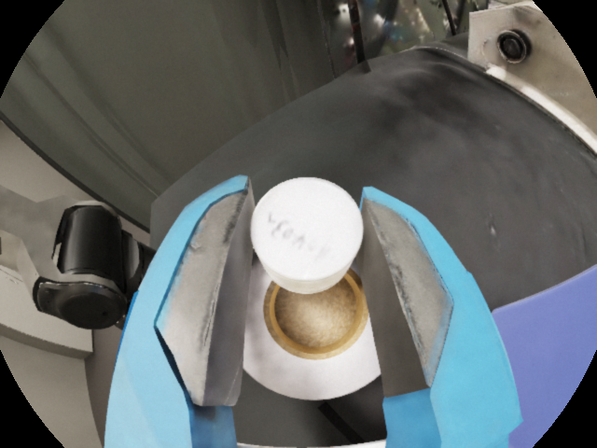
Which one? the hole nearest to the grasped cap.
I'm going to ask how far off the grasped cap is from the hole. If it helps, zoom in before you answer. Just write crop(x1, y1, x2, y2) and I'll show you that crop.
crop(110, 130, 420, 440)
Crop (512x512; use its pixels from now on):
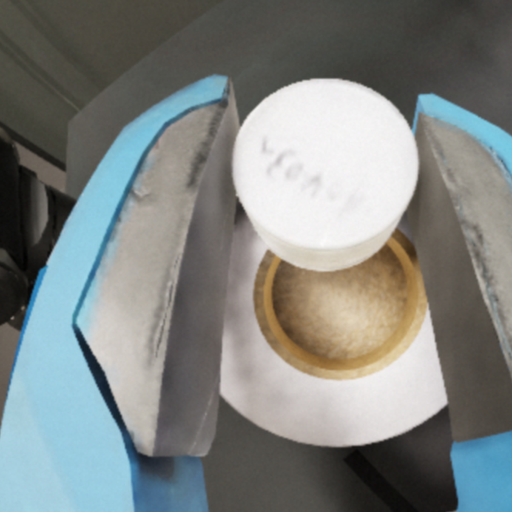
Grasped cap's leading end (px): [324, 192]
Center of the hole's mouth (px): [341, 295]
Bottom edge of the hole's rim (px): [341, 370]
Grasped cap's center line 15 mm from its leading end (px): [324, 170]
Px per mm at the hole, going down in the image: 3.7
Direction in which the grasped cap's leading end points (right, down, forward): [0.03, 0.42, 0.91]
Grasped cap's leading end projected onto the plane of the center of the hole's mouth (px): [325, 197]
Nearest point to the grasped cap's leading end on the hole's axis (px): [342, 297]
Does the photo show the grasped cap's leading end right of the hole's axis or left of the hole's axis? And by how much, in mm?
4 mm left
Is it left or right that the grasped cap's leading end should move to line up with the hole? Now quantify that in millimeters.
4 mm right
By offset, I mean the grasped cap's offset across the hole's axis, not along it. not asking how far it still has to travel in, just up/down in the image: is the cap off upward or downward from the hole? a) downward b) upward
b
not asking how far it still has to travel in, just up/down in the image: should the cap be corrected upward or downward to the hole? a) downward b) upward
a
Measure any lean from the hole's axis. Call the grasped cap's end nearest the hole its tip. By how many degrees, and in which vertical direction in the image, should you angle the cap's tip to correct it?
6° up
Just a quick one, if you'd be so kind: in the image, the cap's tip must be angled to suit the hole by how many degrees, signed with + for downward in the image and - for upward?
-6°
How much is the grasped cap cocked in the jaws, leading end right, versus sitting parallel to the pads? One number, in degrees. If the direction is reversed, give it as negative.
0
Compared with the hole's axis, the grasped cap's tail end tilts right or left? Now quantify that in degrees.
1° right
